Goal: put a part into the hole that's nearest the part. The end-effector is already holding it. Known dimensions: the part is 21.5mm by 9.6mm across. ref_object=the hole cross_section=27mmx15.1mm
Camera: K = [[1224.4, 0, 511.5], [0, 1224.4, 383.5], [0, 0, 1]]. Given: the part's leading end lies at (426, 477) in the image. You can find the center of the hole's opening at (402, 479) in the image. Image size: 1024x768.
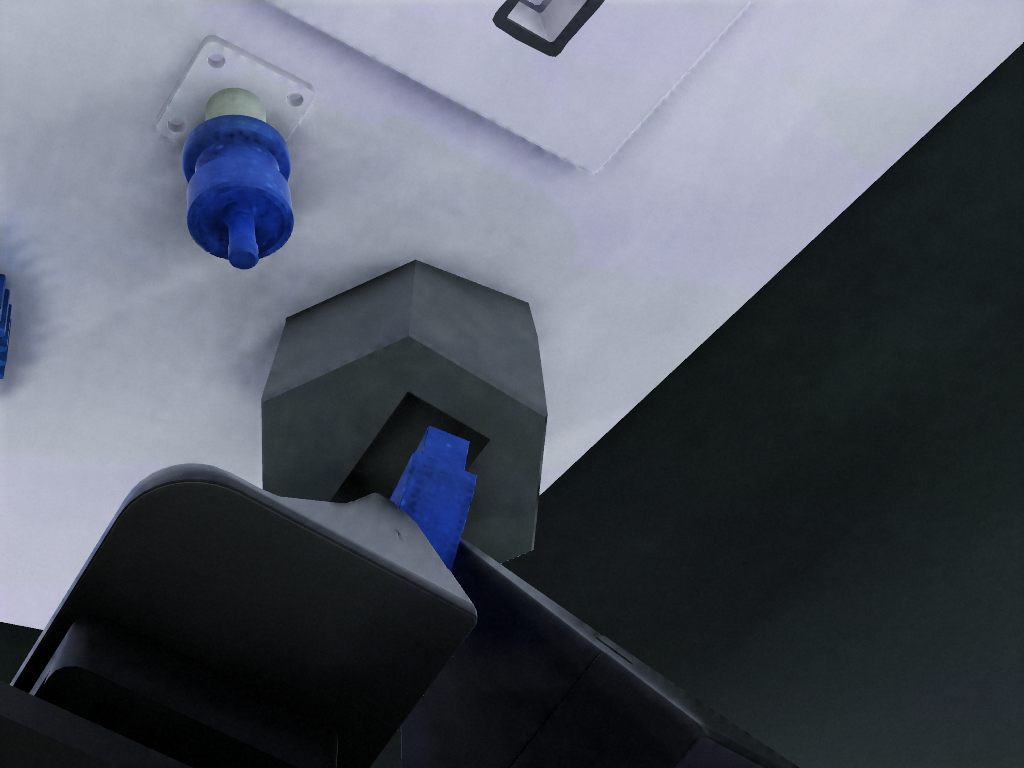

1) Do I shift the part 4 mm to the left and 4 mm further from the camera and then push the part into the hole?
No. Tilt the part's back end 5 degrees to the right and 8 degrees nearer to the camera, pivoting on its leading end. Turn it 10 degrees clockwise, as seen from its back end. Then make that move, and slide it straight in.
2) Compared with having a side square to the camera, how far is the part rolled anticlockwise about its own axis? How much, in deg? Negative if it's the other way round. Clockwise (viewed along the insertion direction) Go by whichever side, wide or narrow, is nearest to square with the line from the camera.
-13
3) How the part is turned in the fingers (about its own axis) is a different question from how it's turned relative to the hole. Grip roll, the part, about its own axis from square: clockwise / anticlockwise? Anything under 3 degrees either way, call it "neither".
Anticlockwise
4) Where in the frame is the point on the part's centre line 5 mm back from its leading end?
(421, 498)
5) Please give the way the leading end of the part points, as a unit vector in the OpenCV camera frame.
[0.07, -0.56, 0.82]
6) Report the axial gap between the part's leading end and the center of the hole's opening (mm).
6 mm
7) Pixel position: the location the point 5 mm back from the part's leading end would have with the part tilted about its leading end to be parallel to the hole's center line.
(425, 495)
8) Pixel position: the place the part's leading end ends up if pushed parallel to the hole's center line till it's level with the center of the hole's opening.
(427, 458)
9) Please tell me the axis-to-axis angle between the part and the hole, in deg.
10 degrees
